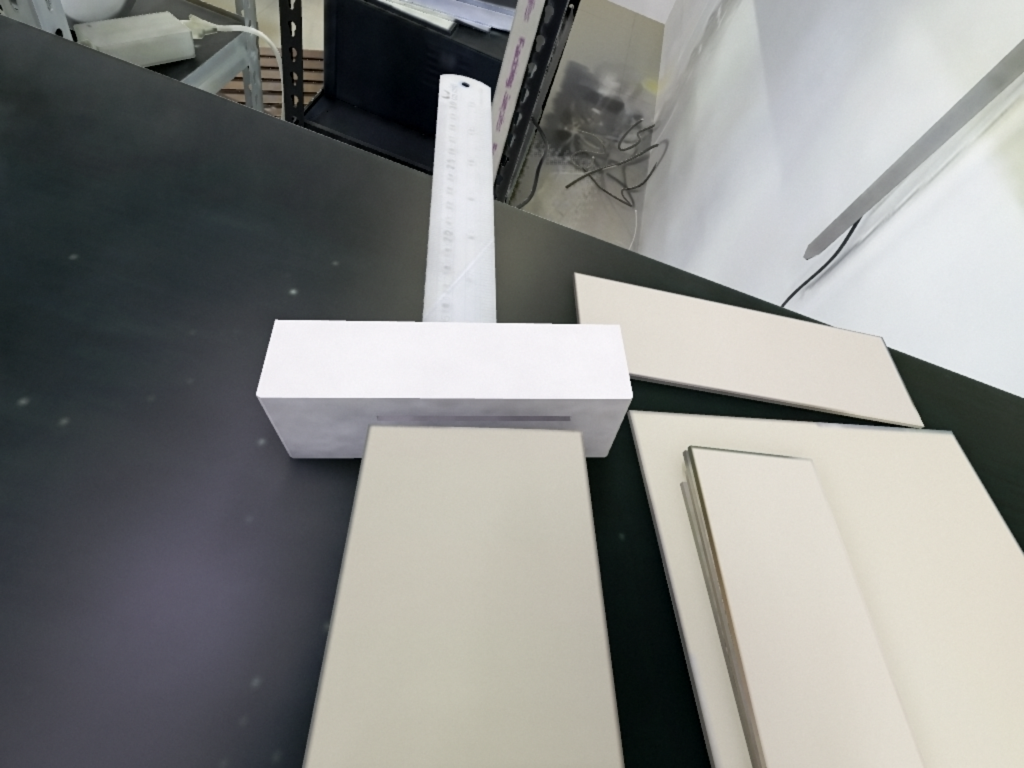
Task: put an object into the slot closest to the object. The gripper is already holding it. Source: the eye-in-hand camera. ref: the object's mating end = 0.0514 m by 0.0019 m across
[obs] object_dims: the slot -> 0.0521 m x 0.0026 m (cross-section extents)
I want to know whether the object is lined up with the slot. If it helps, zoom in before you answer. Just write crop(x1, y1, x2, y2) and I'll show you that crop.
crop(240, 238, 770, 768)
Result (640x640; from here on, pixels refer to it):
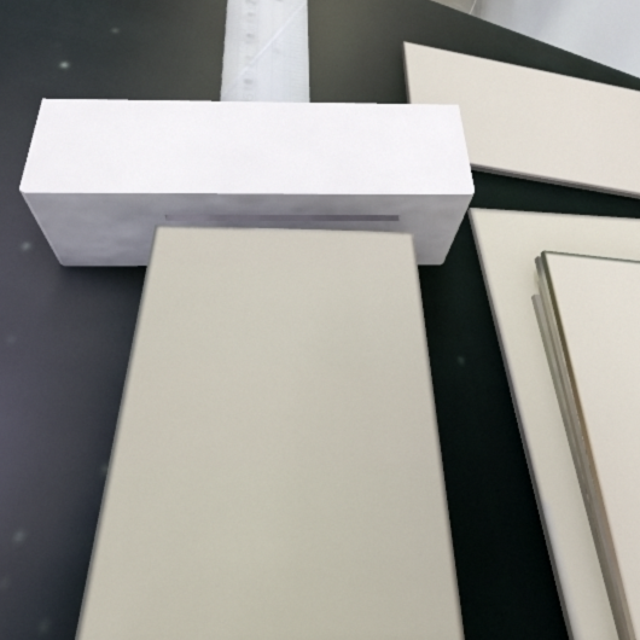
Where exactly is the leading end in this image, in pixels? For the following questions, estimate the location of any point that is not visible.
(285, 231)
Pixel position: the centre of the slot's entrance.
(284, 217)
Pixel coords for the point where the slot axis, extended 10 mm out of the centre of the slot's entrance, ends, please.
(284, 258)
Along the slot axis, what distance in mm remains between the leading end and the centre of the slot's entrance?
10.1 mm
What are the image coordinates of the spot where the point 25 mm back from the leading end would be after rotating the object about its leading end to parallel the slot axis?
(286, 352)
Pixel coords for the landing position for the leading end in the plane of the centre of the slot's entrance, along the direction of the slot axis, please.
(285, 189)
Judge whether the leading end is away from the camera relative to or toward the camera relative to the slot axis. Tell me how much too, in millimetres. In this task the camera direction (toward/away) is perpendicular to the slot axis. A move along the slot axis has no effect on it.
11.6 mm toward
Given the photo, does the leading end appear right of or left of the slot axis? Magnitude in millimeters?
0.3 mm right
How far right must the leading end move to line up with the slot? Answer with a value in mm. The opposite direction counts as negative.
-0.3
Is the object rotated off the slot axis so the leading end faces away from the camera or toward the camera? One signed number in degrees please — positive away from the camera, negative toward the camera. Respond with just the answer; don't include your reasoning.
8
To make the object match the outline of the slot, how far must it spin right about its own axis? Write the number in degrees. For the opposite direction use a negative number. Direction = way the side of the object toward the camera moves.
-1
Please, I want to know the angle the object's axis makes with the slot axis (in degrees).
8
